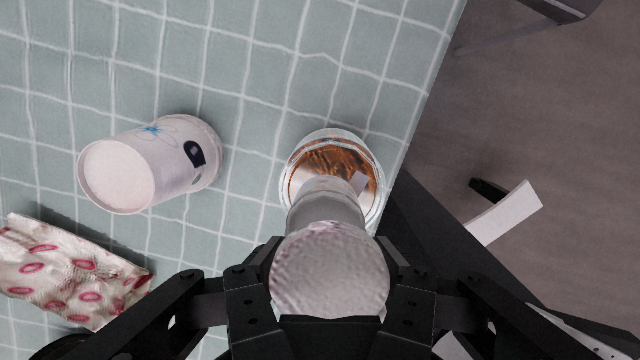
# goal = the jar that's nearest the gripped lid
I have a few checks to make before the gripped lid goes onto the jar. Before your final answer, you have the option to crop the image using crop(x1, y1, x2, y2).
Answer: crop(240, 160, 440, 360)
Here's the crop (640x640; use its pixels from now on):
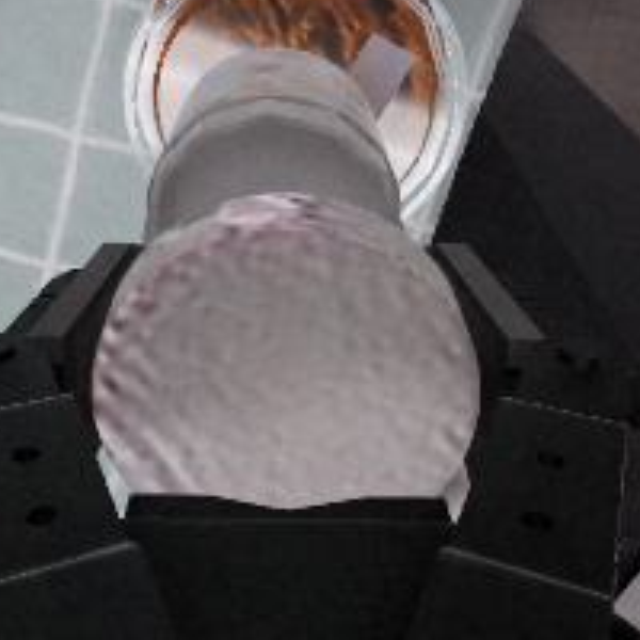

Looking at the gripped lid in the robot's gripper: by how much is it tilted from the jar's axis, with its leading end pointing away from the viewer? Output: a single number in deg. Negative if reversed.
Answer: +1

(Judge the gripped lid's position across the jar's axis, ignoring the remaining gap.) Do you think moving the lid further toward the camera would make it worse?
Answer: No

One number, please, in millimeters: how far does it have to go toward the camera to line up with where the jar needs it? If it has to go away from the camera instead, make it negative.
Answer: +3 mm

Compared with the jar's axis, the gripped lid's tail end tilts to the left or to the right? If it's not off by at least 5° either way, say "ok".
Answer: ok

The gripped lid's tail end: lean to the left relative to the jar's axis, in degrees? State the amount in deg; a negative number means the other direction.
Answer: -1

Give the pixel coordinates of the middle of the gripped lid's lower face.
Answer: (284, 356)

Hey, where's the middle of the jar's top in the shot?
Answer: (272, 236)

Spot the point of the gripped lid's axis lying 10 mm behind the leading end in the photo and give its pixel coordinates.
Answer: (284, 400)

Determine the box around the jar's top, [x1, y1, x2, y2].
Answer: [144, 115, 402, 347]

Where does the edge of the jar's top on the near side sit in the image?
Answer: (274, 113)

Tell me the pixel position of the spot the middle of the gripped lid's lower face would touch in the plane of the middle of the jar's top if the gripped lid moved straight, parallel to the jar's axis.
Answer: (284, 249)

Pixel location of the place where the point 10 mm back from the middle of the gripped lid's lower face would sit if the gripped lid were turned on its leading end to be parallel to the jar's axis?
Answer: (283, 400)
